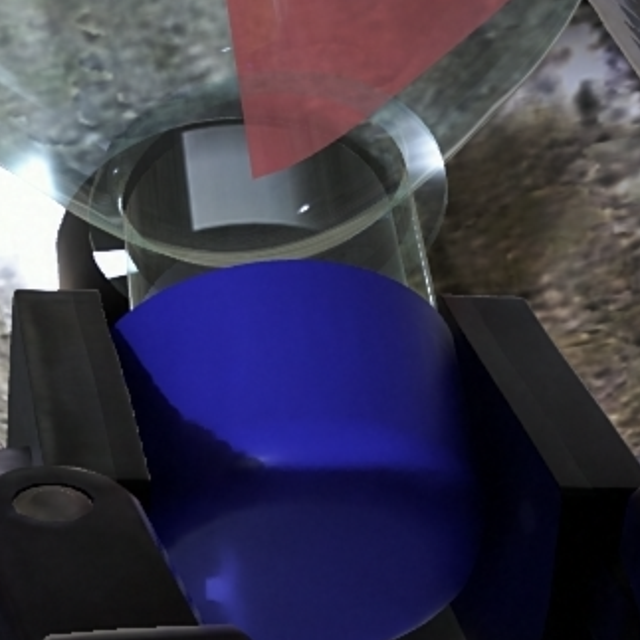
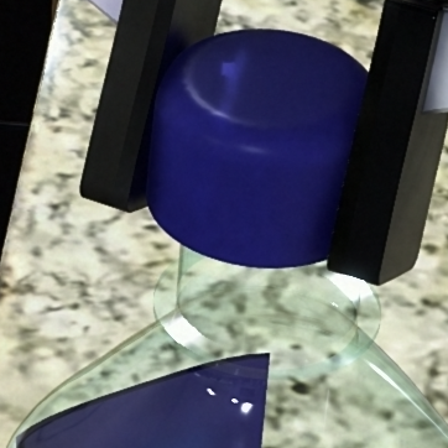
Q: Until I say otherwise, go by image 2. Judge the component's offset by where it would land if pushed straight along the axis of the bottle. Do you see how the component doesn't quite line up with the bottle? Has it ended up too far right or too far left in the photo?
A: It's ended up too far left.
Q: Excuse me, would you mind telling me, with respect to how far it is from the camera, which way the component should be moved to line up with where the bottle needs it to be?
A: Farther from the camera
